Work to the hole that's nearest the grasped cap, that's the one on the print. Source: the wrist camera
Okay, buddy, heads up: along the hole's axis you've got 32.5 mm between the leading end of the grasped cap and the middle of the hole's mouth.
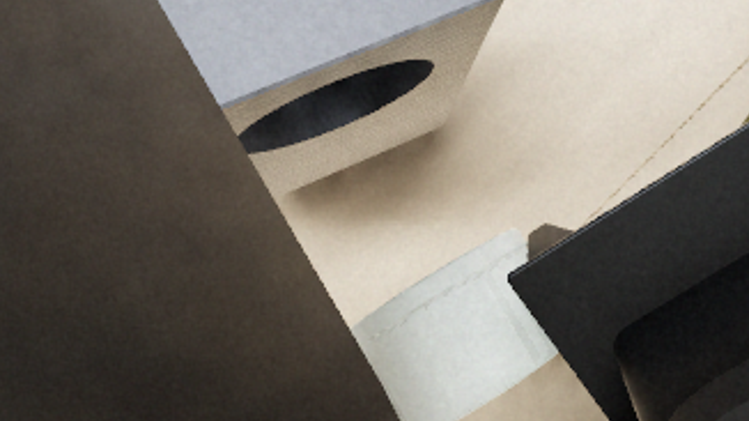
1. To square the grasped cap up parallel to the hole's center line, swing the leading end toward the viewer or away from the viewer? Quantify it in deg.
6° toward
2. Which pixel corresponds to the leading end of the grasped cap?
(432, 279)
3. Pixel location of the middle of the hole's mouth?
(335, 108)
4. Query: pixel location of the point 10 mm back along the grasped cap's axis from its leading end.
(464, 334)
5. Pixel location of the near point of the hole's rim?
(324, 85)
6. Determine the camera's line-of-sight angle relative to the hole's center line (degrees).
78
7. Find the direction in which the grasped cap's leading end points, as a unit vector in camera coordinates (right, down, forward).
[-0.52, -0.82, 0.23]
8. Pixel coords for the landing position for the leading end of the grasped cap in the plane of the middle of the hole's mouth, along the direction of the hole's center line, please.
(354, 99)
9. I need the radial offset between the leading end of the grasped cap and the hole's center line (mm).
3.5
